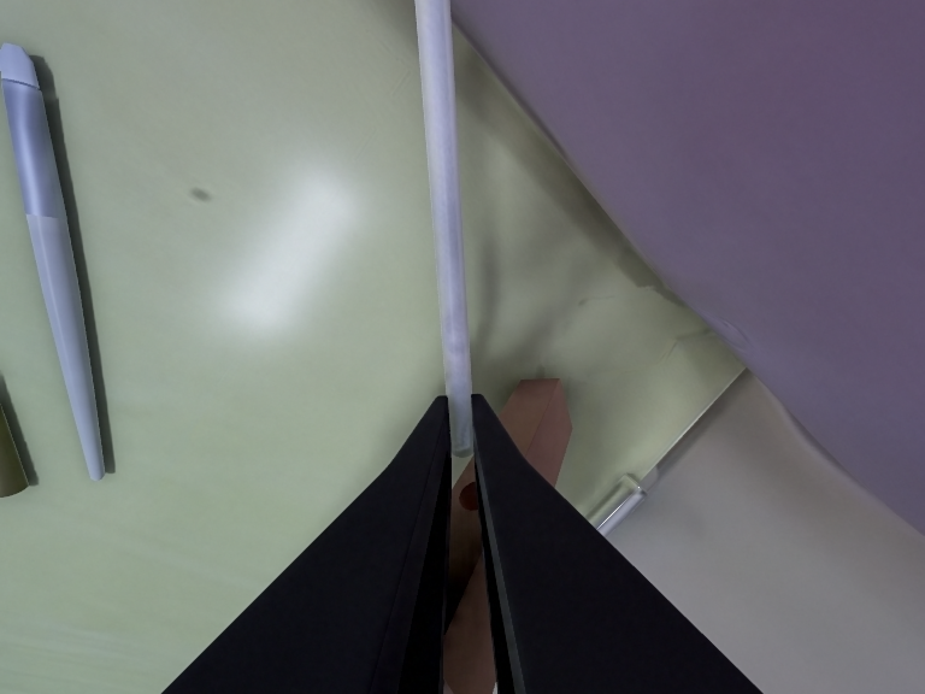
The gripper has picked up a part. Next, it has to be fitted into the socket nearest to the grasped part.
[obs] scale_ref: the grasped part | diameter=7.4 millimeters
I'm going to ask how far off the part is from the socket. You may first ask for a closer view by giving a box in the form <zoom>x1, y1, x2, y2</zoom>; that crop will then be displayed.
<zoom>340, 330, 520, 510</zoom>
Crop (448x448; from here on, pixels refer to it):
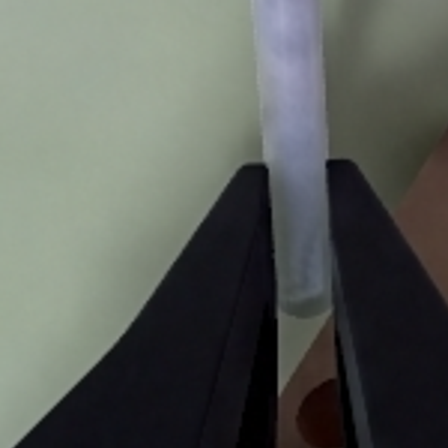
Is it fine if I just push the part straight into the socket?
Not yet. Tilt the part's rear end 16° left, pivoting on its leading end. Move the part 3 mm toward the camera. Then slide it straight in.
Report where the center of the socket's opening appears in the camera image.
[338, 410]
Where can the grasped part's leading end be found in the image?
[306, 307]
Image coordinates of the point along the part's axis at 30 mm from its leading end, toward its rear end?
[290, 70]
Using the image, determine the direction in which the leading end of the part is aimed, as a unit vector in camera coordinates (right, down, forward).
[0.06, 0.97, 0.25]
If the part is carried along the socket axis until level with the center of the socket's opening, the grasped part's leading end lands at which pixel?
[338, 387]
